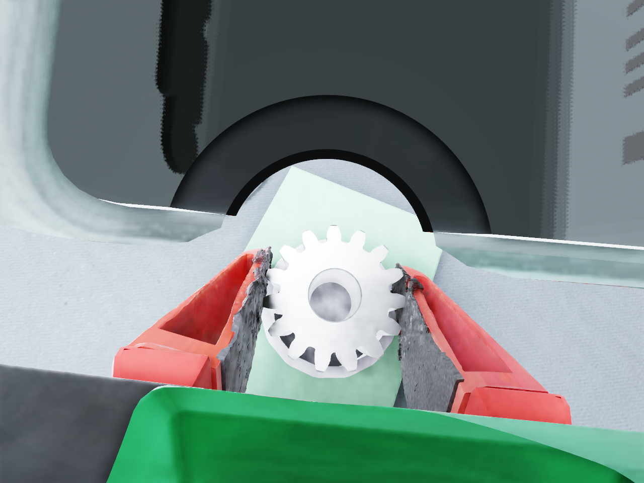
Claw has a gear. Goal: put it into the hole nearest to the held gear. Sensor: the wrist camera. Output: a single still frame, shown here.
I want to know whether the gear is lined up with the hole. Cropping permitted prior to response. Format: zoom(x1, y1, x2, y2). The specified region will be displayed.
zoom(190, 230, 420, 460)
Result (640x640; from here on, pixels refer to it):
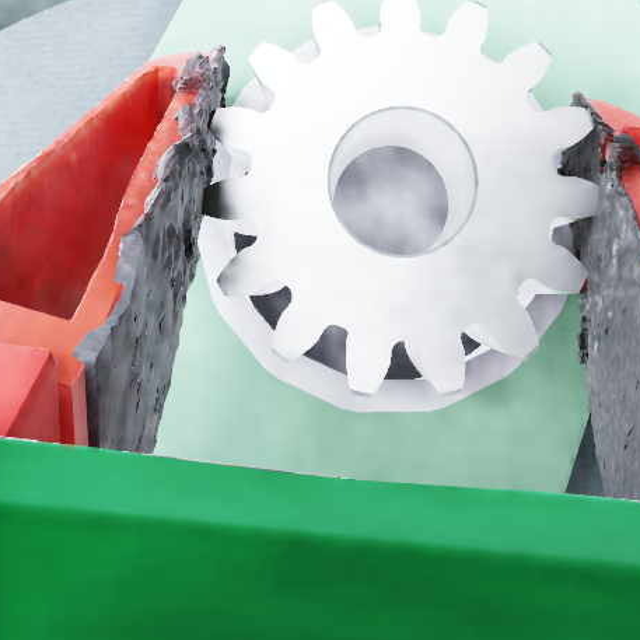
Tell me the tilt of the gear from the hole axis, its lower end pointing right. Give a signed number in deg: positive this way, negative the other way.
1
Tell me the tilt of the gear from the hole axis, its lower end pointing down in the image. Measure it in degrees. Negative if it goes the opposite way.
-5
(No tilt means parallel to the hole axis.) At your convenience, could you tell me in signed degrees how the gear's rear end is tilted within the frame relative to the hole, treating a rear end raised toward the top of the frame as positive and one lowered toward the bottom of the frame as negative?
-5°
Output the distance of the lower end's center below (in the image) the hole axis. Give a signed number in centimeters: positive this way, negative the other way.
0.0
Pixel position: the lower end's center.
[390, 203]
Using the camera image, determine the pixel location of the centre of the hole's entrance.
[389, 205]
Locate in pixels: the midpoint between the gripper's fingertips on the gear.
[402, 125]
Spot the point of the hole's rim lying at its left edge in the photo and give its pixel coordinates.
[223, 203]
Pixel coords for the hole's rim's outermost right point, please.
[553, 206]
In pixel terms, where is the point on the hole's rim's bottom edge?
[391, 382]
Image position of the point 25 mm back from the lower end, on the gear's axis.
[402, 180]
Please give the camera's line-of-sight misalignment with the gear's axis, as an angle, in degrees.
6 deg
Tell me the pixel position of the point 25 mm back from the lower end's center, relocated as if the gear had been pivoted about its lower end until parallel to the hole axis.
[407, 158]
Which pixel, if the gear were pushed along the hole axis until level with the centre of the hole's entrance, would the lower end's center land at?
[389, 207]
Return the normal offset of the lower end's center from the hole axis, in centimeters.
0.0 cm
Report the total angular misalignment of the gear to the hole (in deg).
5 deg
